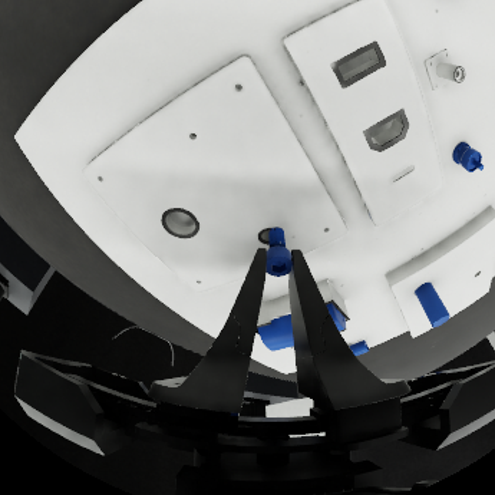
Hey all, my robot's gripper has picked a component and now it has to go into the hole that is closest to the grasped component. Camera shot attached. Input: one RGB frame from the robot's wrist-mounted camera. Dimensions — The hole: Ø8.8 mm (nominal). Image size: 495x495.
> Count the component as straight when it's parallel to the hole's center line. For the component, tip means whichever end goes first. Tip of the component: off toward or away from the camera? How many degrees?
Away, 8°
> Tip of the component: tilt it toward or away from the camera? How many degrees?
Toward, 8°
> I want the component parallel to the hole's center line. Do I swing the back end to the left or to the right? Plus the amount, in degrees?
Right, 1 deg
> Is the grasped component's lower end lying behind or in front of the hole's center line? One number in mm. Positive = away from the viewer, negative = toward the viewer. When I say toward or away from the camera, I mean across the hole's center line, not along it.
-3.2
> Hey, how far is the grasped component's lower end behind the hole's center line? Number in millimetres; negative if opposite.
-3.2
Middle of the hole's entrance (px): [269, 236]
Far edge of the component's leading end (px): [276, 238]
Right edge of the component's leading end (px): [284, 232]
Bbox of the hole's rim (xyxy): [261, 230, 277, 242]
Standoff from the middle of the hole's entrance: 0.8 mm
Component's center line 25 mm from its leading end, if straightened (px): [280, 266]
